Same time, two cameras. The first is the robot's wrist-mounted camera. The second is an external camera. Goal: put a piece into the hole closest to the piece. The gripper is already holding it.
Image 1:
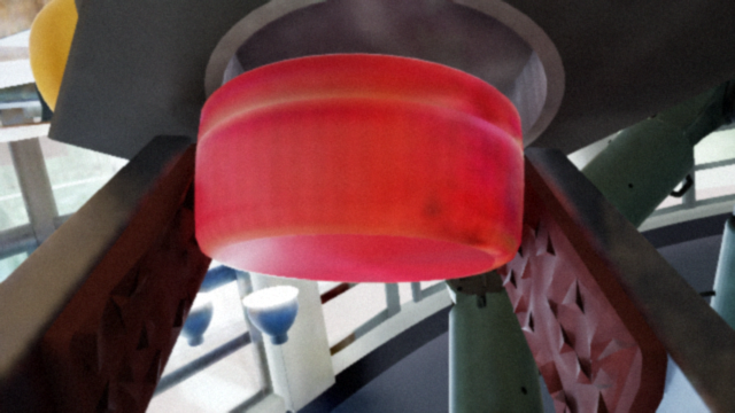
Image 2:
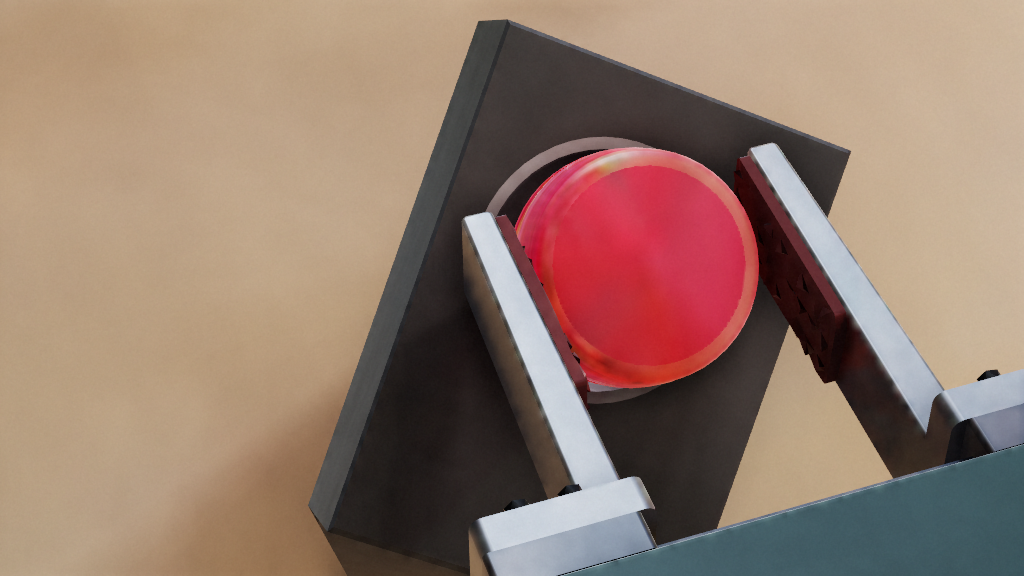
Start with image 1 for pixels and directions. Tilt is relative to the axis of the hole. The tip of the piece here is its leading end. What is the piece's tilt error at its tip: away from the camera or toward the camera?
The tip is off by 7.7° toward the camera.
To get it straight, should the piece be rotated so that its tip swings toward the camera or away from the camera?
Away from the camera
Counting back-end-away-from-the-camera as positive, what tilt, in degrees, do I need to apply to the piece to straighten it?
-7.7 degrees
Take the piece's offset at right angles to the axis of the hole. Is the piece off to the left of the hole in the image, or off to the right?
It's off to the left.
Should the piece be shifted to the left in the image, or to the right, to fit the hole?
It should be shifted to the right.
